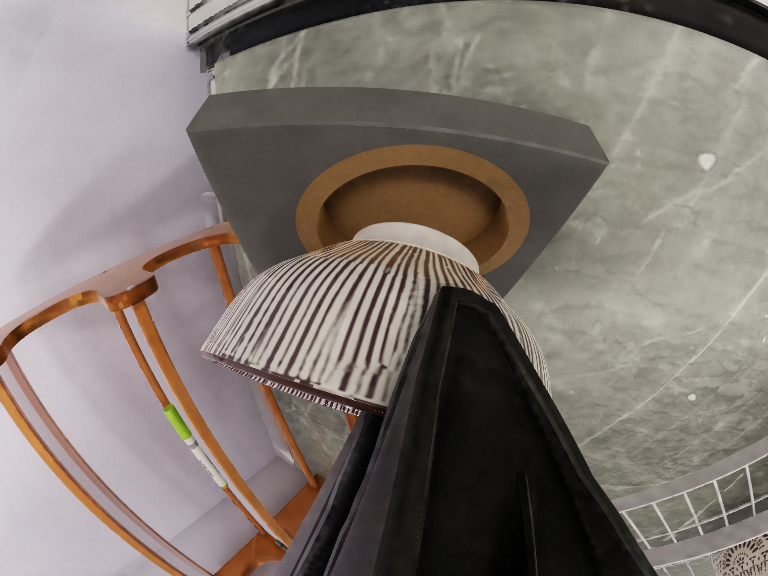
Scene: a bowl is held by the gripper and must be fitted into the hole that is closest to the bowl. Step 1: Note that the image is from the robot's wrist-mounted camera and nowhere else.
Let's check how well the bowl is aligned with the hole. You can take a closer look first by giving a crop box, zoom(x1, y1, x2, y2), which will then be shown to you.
zoom(240, 40, 650, 450)
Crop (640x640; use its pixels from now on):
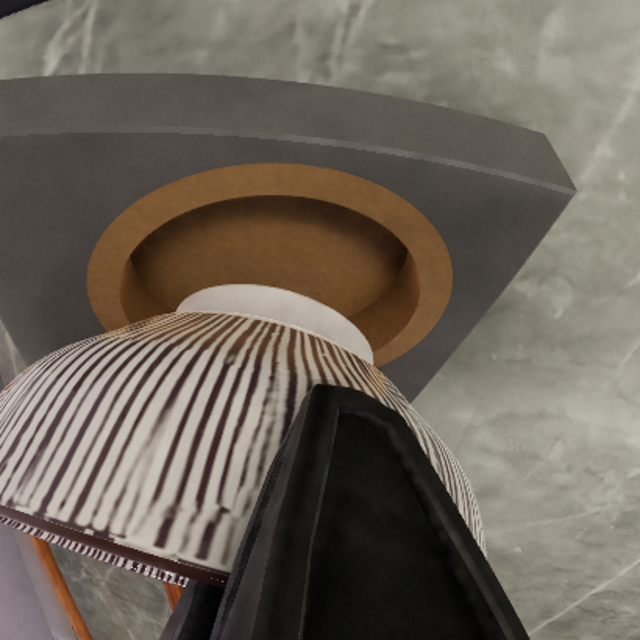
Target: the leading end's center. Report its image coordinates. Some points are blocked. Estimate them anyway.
(272, 344)
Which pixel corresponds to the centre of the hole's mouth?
(270, 307)
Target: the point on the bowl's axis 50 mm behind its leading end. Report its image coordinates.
(216, 547)
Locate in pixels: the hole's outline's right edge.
(417, 306)
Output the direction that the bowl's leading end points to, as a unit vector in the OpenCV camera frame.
[0.27, -0.88, 0.39]
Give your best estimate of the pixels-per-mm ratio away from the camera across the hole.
2.3
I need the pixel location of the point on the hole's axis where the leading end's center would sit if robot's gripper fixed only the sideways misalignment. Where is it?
(271, 342)
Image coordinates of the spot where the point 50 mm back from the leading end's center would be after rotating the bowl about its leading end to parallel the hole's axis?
(274, 553)
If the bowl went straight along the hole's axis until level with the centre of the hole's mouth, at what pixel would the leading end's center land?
(271, 309)
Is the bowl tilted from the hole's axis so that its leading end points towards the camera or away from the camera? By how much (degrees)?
Towards, 1°
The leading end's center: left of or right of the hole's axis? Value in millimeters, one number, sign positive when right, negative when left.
0.4
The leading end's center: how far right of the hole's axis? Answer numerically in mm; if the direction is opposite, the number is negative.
0.4
